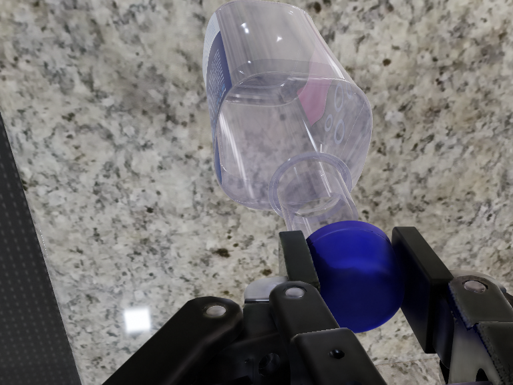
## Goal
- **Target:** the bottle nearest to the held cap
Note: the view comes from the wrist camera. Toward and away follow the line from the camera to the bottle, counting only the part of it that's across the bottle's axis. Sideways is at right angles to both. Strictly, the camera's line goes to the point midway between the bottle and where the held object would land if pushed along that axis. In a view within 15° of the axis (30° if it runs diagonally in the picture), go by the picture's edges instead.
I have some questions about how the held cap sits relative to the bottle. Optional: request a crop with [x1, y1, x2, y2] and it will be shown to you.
[250, 190, 430, 370]
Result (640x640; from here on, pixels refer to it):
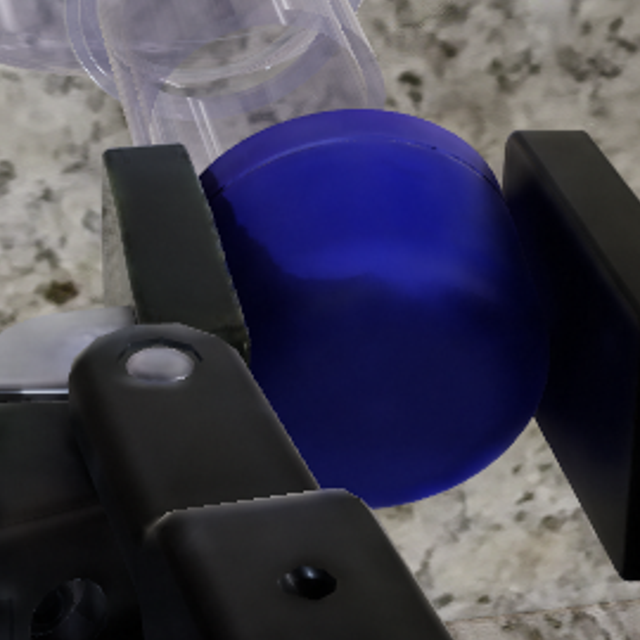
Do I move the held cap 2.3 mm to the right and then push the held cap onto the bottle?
Not yet. That move goes the wrong way. Swing the held cap's rear end 4° to the right, pivoting on its leading end. Move the held cap 2.3 mm to the left. Then slide it straight on.
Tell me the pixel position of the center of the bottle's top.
(259, 115)
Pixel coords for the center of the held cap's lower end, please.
(334, 241)
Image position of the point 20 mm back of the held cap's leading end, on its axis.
(380, 407)
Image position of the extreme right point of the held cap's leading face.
(501, 189)
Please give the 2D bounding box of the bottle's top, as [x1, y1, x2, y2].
[131, 9, 386, 214]
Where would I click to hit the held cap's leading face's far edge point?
(377, 354)
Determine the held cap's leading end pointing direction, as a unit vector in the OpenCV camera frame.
[-0.05, -0.57, 0.82]
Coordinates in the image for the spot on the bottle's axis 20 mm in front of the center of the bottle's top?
(310, 250)
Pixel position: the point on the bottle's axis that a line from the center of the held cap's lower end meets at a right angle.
(309, 247)
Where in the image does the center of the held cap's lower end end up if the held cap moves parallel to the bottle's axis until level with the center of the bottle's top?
(282, 110)
